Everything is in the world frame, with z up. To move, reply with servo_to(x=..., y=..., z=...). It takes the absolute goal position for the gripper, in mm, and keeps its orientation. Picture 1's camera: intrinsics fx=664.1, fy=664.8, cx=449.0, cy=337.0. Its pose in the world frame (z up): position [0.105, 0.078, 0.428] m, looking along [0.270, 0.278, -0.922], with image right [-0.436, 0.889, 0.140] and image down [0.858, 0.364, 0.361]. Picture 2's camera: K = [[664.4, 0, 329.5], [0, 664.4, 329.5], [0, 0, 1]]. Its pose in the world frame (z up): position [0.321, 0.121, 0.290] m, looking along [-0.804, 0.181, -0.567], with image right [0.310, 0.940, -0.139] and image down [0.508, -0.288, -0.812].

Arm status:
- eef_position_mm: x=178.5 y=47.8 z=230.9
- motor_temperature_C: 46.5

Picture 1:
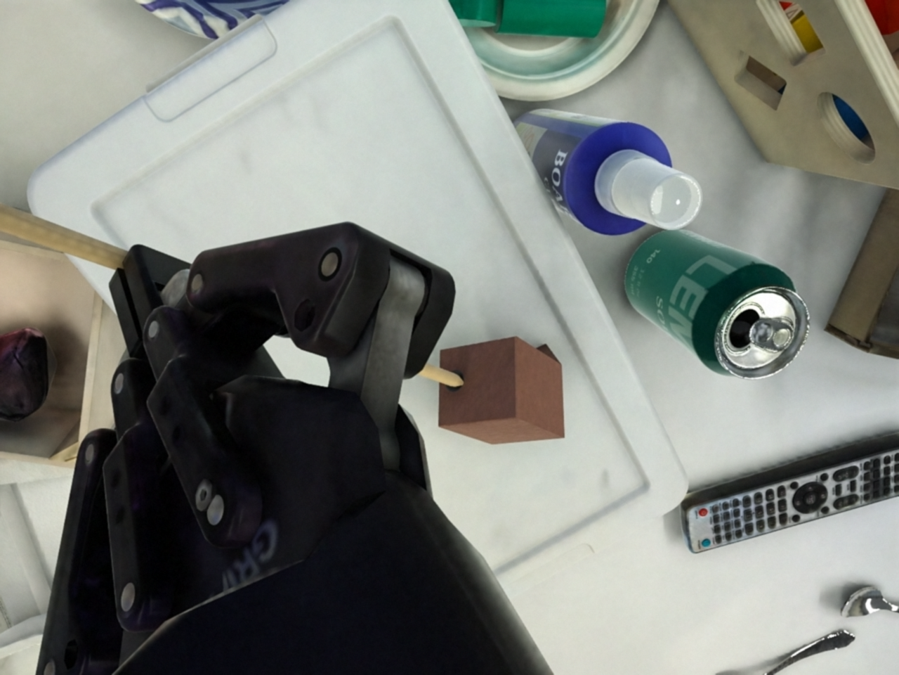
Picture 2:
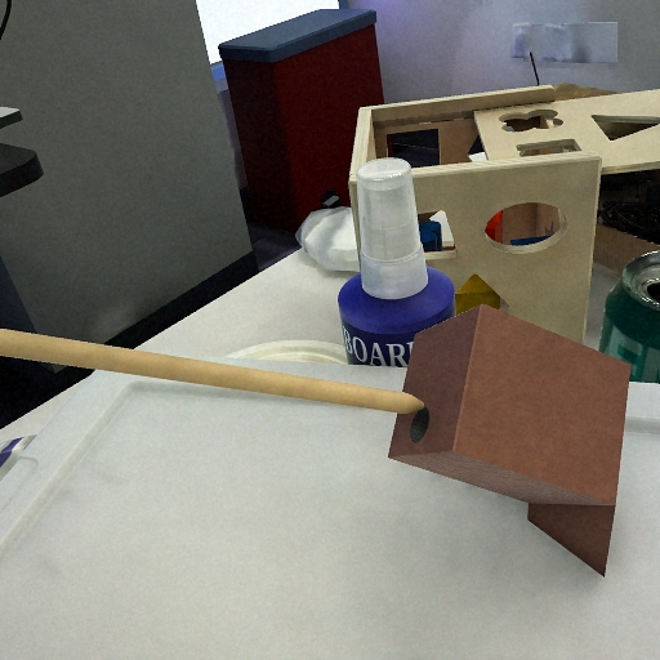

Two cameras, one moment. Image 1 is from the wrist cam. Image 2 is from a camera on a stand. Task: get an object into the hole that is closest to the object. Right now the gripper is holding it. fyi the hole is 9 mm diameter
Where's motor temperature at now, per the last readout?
46.5 C
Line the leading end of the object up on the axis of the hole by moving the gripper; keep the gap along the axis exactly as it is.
servo_to(x=180.1, y=44.8, z=227.2)
